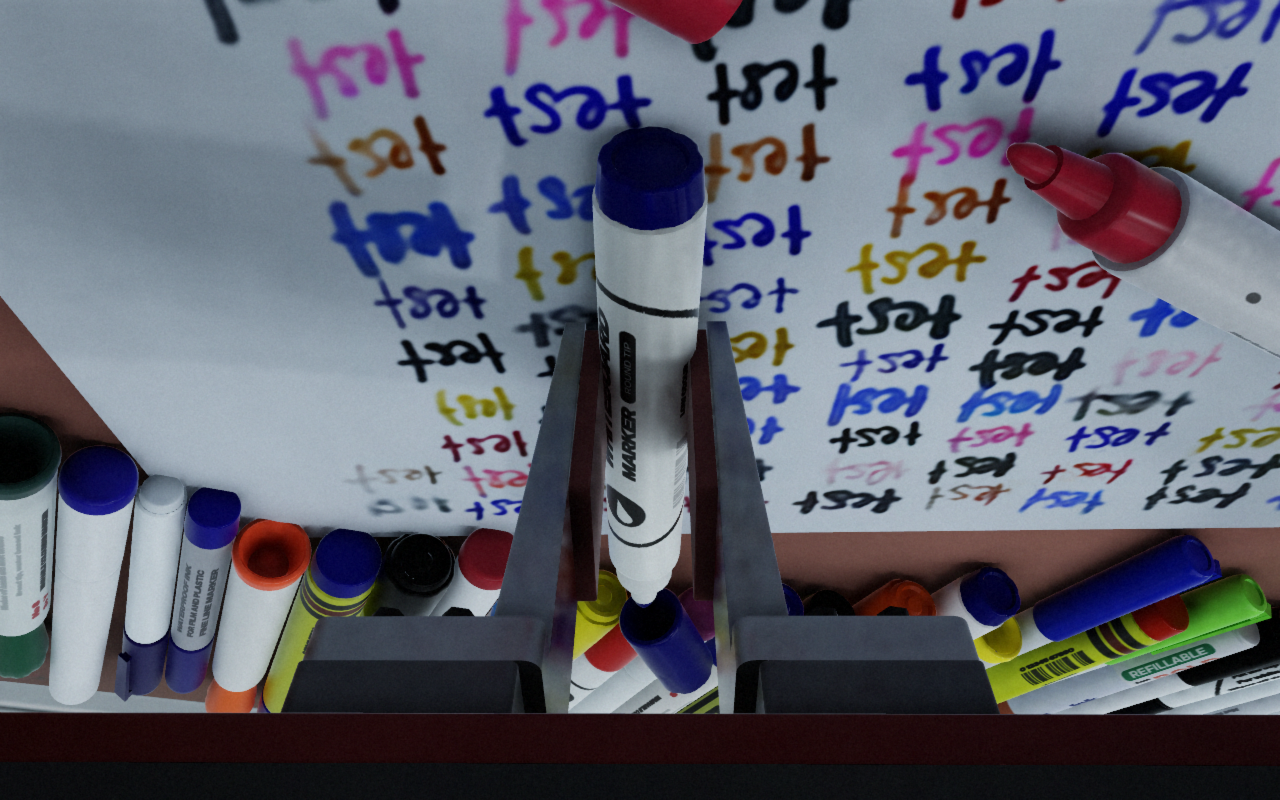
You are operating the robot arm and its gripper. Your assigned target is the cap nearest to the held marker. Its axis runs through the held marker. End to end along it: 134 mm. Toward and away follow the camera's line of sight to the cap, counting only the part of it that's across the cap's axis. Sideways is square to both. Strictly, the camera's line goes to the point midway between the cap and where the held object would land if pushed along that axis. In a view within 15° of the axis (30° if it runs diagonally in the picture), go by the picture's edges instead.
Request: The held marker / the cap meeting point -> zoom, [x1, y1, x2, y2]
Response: [550, 520, 700, 670]
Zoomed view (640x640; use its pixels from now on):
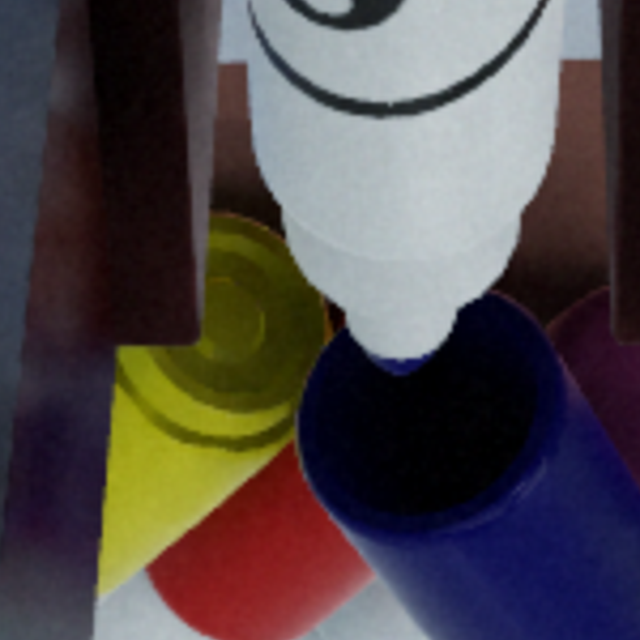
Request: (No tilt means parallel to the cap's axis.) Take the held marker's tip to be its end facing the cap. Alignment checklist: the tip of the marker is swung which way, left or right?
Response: left
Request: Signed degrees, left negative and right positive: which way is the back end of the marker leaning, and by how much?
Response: +15°
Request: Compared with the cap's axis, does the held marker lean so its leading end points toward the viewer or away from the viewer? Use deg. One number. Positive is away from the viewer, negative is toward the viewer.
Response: 10
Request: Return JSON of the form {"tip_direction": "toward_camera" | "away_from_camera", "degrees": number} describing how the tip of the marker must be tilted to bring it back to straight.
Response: {"tip_direction": "toward_camera", "degrees": 10}
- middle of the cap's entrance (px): (425, 405)
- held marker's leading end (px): (399, 364)
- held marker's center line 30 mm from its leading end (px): (403, 99)
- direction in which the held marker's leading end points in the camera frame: [0.00, 0.62, 0.79]
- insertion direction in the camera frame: [0.31, 0.60, 0.74]
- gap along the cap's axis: 5 mm
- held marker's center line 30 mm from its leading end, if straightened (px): (222, 106)
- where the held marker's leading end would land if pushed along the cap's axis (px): (427, 404)
